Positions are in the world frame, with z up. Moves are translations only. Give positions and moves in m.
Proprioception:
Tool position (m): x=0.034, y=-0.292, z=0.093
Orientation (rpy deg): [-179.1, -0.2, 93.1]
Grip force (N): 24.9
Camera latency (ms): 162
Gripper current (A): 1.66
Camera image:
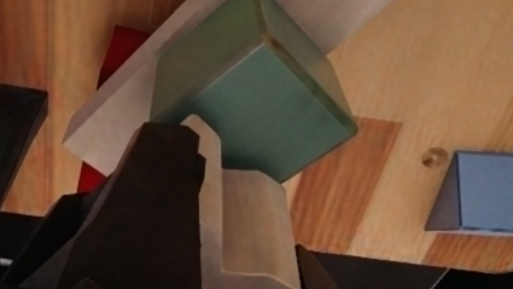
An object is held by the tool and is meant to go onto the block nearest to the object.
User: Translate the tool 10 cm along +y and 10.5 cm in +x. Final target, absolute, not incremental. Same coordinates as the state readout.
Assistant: x=0.139, y=-0.192, z=0.093

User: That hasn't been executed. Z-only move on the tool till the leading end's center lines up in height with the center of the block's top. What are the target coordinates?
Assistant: x=0.034, y=-0.292, z=0.086
